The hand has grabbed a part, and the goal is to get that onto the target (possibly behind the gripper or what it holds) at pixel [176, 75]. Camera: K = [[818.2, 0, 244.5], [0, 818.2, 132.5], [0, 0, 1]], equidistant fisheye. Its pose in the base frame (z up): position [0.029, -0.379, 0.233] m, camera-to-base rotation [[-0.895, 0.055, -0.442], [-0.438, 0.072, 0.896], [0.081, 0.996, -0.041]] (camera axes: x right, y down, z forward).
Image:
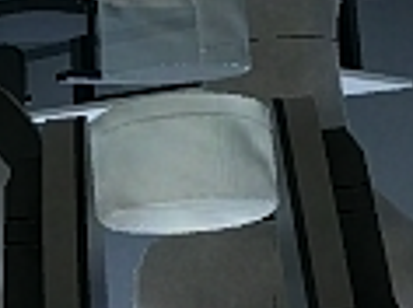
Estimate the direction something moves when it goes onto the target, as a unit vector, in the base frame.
[0.00, 0.00, -1.00]
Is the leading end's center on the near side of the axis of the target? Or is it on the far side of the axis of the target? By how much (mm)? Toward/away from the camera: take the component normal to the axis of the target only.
Hard to tell from this view: somewhere between 11 mm to the near side and 10 mm to the far side. A closer look or another angle would help.
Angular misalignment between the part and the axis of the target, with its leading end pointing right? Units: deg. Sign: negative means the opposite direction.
0
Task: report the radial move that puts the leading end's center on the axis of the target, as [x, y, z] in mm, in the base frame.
[0.1, -0.4, 0.0]
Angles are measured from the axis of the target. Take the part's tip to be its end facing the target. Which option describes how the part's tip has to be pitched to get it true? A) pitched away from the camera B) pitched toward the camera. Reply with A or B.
B
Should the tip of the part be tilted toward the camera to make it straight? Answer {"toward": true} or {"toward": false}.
{"toward": true}
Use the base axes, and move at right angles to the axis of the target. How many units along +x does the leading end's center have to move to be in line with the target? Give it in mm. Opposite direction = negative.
0
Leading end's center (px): (179,122)
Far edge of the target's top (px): (177,83)
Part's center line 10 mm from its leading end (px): (184,180)
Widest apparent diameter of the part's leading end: 180 px
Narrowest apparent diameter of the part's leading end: 54 px
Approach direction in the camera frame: [-0.08, -1.00, 0.04]
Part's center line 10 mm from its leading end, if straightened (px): (184,182)
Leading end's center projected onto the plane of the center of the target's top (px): (176,76)
